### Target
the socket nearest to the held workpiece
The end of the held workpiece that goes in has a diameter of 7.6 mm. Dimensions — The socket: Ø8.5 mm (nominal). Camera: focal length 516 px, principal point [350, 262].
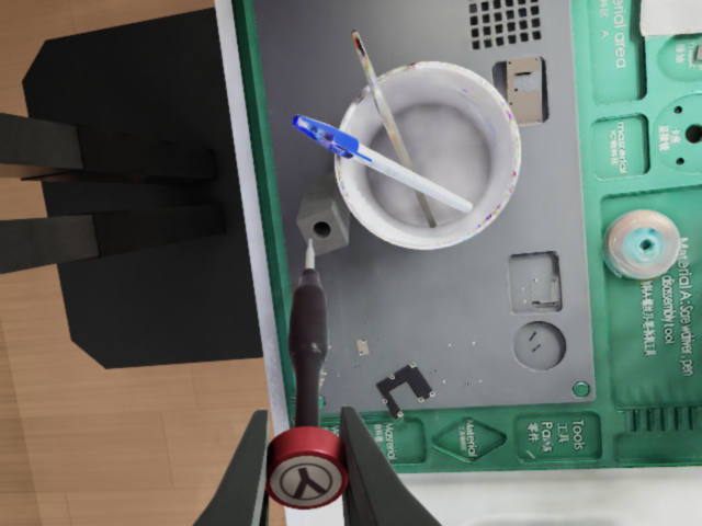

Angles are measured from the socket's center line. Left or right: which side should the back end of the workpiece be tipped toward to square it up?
Left
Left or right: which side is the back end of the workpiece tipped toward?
Right
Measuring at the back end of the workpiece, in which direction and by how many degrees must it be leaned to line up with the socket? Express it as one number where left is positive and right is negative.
+5°
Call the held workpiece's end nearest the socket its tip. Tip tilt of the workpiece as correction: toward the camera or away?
As correction, the tip should be tilted 2° toward the camera.
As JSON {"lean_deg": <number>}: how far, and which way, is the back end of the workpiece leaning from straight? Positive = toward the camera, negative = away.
{"lean_deg": 2}
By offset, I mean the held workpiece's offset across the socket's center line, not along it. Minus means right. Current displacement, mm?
4.2 mm
